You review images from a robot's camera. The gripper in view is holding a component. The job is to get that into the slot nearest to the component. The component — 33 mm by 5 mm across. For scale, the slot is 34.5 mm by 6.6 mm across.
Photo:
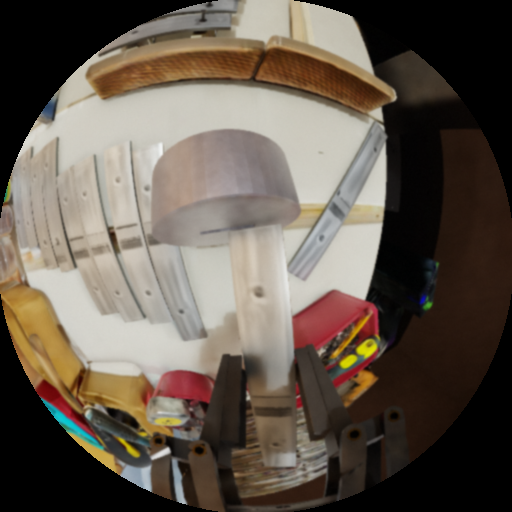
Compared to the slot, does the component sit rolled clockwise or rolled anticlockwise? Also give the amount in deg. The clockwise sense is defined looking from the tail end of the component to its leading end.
21.9° anticlockwise

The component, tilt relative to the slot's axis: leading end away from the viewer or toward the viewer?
toward

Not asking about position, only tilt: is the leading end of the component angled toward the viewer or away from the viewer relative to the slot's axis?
toward

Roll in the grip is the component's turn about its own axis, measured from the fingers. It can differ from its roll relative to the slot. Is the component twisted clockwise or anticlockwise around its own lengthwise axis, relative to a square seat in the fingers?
anticlockwise

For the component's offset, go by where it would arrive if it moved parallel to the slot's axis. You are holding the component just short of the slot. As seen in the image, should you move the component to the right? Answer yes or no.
No

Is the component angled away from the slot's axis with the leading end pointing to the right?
yes

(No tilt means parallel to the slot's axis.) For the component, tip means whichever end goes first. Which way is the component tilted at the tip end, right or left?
Right

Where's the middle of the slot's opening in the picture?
(227, 229)

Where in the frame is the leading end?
(254, 228)

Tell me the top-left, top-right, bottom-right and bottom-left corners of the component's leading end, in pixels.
(227, 232), (281, 223), (281, 225), (230, 233)

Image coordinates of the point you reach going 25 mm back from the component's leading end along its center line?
(259, 270)

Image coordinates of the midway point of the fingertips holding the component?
(269, 363)

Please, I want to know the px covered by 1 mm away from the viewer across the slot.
0.5

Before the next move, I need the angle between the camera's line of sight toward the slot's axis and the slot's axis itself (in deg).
74.4

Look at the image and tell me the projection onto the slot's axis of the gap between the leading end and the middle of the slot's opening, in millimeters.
2.9

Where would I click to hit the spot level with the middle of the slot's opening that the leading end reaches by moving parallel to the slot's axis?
(253, 224)

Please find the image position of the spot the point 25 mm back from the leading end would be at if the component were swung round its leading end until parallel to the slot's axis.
(262, 269)
